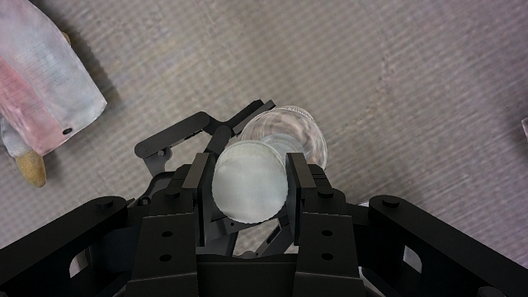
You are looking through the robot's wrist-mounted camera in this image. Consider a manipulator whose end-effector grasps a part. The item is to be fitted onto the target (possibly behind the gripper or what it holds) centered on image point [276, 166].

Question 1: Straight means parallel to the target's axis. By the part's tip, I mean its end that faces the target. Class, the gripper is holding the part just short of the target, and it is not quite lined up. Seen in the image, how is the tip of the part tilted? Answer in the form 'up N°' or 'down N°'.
up 12°

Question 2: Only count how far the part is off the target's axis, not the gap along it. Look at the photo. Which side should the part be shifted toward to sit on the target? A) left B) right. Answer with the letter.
B

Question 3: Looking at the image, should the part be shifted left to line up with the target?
No

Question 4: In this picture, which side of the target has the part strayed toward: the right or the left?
It has strayed toward the left.

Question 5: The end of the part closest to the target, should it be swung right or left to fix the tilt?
It should be swung right.

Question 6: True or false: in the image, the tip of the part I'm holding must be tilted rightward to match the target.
True

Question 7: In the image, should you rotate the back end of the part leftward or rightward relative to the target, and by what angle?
Leftward, 6°

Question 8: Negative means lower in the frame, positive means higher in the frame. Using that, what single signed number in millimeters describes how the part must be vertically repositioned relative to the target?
-2.6 mm

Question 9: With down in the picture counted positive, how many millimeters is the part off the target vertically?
-2.6 mm
